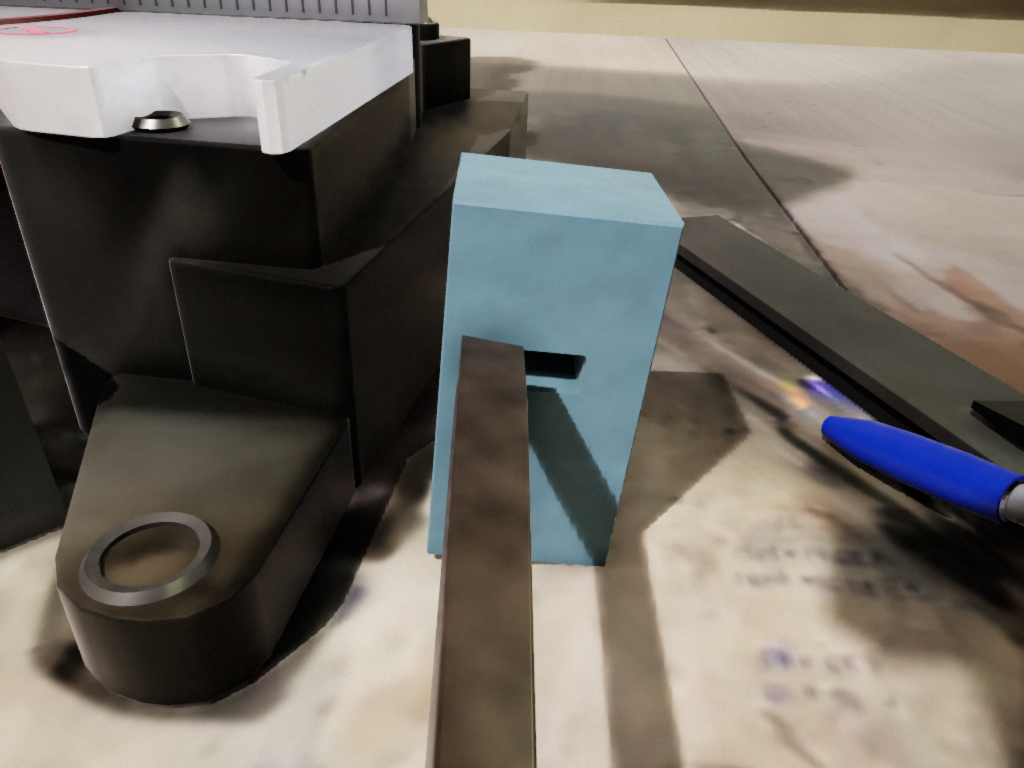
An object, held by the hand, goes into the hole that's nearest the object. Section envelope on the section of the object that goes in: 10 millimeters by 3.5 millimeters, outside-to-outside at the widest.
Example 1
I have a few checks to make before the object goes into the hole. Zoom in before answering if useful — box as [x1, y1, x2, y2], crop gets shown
[250, 220, 580, 550]
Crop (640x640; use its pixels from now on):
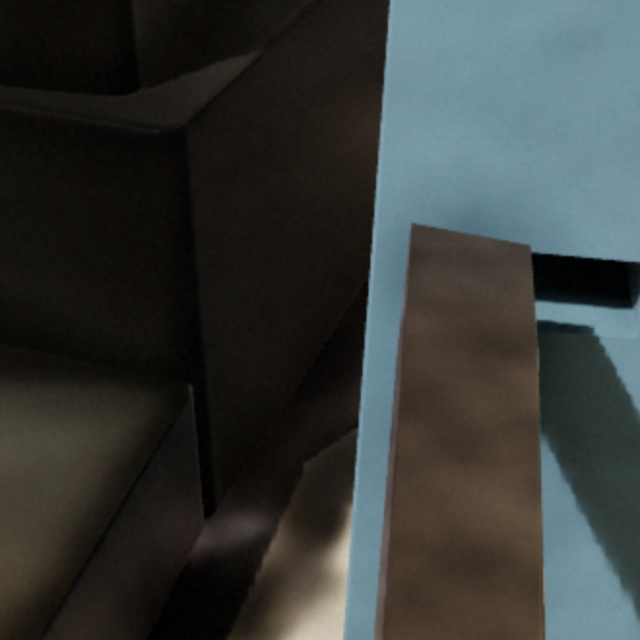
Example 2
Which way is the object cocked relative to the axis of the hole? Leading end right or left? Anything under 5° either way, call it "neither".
neither
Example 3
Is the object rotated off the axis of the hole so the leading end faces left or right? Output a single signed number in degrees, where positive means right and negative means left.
1
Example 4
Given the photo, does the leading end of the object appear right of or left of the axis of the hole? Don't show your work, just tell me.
left
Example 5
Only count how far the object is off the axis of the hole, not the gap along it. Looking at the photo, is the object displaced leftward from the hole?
Yes
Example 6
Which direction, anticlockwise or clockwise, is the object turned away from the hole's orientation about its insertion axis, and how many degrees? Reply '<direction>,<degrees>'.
clockwise,6
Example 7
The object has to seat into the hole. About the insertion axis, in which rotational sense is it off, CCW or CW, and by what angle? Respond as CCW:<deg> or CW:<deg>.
CW:6
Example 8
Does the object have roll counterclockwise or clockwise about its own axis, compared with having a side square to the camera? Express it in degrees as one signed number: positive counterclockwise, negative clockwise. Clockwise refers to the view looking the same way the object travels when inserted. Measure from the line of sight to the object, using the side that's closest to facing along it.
-10
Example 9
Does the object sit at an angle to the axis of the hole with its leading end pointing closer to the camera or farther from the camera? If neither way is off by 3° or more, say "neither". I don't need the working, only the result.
closer
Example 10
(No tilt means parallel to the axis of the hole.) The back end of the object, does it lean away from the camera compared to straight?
Yes
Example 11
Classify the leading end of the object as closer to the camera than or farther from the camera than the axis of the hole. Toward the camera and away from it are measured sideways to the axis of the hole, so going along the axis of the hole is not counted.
closer
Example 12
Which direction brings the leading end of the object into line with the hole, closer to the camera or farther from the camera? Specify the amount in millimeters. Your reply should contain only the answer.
9.8 mm farther
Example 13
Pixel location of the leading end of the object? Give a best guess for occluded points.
(470, 237)
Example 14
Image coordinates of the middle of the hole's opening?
(566, 295)
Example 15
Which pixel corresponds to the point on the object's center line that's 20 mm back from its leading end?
(466, 384)
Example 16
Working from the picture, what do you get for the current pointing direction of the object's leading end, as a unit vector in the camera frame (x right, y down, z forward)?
[0.00, -0.57, 0.82]
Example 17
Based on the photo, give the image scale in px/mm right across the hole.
11.2
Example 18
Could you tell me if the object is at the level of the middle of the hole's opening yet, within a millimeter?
no
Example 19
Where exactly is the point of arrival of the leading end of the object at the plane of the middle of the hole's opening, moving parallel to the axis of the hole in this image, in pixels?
(471, 200)
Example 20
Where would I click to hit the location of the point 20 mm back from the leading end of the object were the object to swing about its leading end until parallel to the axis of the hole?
(468, 366)
